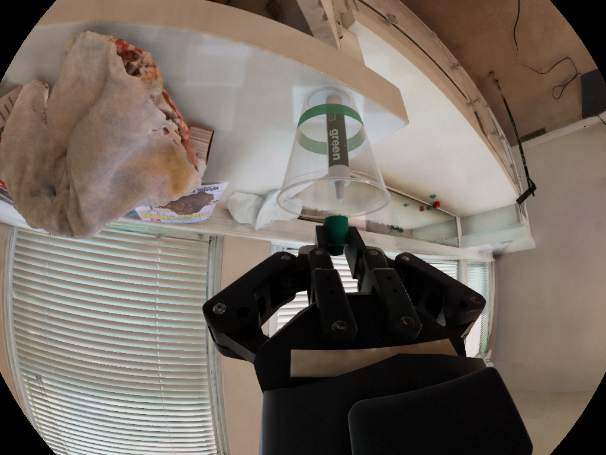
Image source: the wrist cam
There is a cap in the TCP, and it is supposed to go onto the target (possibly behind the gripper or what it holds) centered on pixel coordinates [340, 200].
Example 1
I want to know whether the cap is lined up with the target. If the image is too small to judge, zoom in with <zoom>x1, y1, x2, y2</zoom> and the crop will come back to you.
<zoom>280, 160, 380, 260</zoom>
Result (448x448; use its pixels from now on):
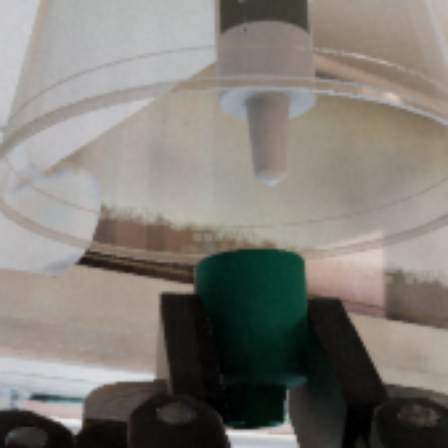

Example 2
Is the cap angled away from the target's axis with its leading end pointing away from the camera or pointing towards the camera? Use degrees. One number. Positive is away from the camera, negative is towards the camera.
1

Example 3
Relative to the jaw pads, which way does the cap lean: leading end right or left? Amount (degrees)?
0°

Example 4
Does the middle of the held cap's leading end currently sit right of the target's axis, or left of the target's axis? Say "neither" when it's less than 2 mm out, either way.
left

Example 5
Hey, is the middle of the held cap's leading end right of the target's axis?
no

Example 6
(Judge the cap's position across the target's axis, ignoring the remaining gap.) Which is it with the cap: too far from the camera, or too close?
Too close to the camera, 6.6 mm.

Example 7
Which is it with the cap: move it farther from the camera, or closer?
Move it farther from the camera, 6.6 mm.
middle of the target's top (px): (270, 182)
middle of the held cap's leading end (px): (249, 261)
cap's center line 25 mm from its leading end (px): (251, 412)
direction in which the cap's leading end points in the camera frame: [0.02, -0.97, 0.25]
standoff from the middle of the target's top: 16.2 mm
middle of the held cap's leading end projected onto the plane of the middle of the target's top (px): (246, 170)
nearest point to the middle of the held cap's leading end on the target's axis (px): (273, 271)
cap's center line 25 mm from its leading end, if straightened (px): (252, 412)
